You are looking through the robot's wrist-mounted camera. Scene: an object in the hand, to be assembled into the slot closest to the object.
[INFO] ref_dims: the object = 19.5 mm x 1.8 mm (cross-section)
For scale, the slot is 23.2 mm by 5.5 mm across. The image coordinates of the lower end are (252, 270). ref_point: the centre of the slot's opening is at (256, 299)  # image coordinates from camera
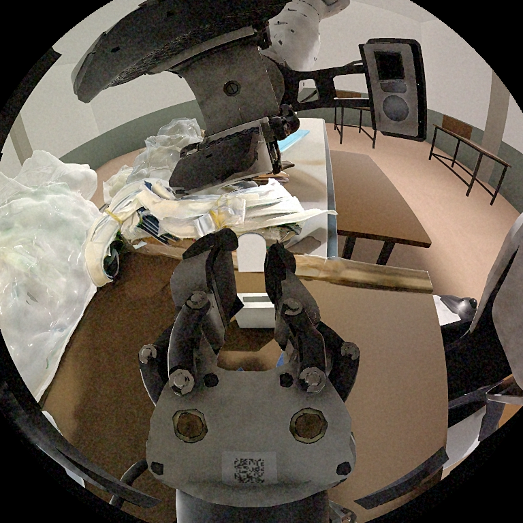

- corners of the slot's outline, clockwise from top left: (242, 296), (271, 296), (271, 301), (241, 302)
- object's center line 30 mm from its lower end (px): (251, 241)
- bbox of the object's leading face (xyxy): [238, 269, 266, 272]
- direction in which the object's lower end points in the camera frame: [-0.01, 0.61, 0.79]
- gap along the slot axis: 28 mm
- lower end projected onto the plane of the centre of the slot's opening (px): (256, 293)
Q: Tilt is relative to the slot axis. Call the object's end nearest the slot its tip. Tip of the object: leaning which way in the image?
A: Left
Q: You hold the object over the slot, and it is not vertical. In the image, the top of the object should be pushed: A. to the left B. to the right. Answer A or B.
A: A
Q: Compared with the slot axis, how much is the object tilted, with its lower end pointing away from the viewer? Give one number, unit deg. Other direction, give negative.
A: 7
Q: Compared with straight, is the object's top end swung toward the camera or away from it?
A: The top end is swung toward the camera.
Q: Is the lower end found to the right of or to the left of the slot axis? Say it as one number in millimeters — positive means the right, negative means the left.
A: 1
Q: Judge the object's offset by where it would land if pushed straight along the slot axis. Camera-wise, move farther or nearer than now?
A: Nearer
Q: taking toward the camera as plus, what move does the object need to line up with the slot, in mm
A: +6 mm
